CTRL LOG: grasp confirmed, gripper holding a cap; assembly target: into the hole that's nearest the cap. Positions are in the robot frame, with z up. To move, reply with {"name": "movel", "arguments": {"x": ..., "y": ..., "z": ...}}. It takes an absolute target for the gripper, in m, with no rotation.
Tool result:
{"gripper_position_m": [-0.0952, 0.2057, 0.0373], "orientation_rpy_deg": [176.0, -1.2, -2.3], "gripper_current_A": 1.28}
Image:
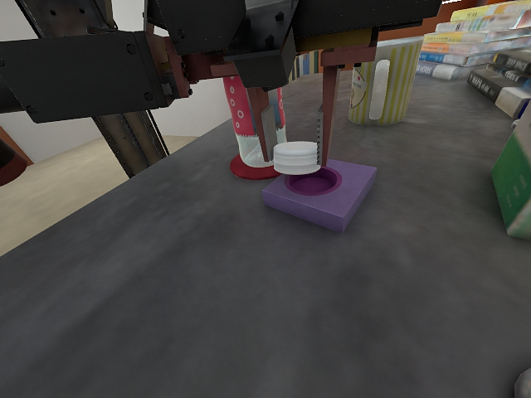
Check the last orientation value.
[176.0, -1.2, -2.3]

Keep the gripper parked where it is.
{"name": "movel", "arguments": {"x": -0.0952, "y": 0.2057, "z": 0.0373}}
